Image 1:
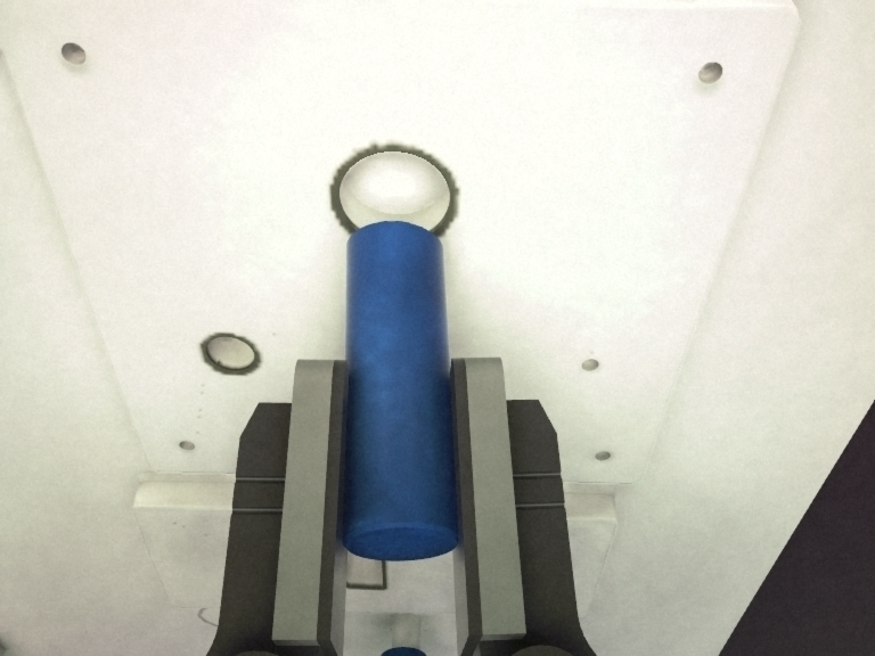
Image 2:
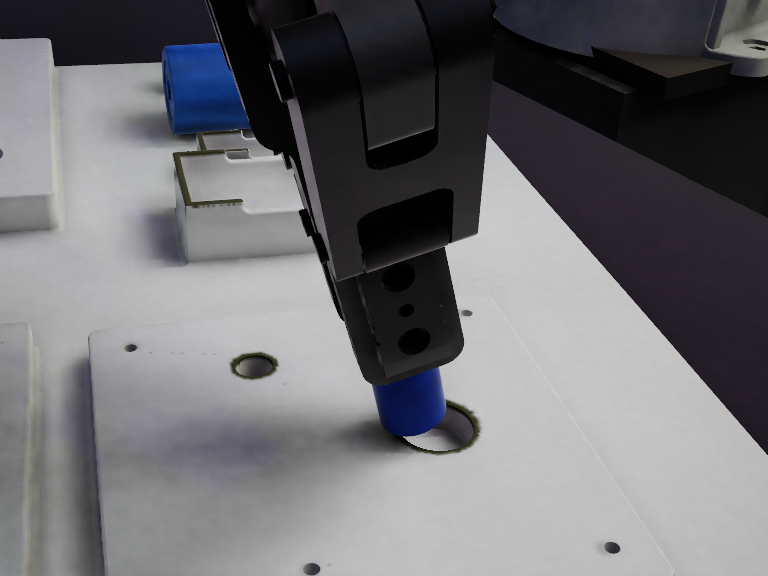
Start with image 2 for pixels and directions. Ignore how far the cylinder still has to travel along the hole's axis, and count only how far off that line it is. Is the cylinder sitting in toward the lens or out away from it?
in

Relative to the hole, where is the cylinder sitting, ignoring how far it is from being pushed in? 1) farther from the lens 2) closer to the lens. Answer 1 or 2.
2

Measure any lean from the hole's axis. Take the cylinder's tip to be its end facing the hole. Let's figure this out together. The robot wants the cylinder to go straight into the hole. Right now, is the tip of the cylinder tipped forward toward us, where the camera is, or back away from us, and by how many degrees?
Back away from us, 8 degrees.

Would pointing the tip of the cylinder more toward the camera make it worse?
No

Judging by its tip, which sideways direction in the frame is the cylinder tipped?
Right

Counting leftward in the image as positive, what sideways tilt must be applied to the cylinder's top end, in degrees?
-12°

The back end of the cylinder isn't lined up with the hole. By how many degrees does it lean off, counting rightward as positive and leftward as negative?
-12°

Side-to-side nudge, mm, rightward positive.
5.4 mm
